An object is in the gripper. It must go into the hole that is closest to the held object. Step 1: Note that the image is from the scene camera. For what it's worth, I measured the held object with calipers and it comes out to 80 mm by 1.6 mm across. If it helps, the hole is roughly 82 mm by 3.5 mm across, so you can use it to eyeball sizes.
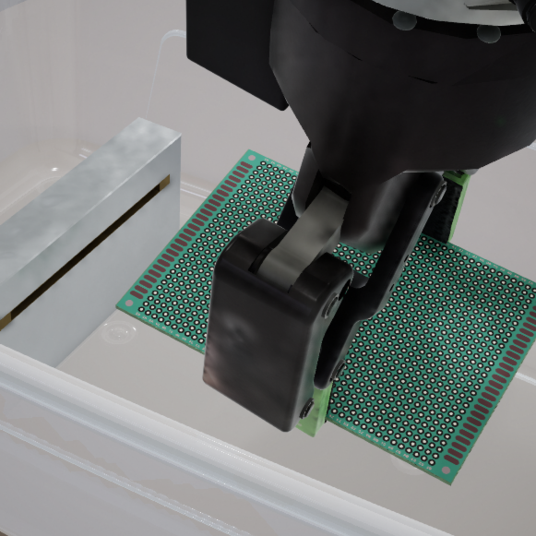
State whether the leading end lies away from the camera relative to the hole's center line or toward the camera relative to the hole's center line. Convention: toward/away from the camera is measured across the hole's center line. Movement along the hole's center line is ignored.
away
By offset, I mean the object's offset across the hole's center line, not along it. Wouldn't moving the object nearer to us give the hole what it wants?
Yes
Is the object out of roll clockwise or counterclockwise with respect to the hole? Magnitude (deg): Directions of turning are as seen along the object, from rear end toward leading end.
counterclockwise, 13°
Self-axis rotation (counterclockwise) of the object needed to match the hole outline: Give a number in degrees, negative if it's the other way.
-13
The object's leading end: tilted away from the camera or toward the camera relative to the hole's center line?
toward
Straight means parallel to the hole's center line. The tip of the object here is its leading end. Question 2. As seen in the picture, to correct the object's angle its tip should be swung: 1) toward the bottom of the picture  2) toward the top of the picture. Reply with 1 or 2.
1
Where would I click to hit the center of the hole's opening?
[90, 247]
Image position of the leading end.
[185, 224]
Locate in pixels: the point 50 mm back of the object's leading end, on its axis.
[313, 287]
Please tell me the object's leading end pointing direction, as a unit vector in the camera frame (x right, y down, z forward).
[-0.86, -0.42, 0.30]
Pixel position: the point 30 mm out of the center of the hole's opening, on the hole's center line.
[166, 279]
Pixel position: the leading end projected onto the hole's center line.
[142, 269]
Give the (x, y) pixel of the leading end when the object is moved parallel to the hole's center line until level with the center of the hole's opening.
[134, 204]
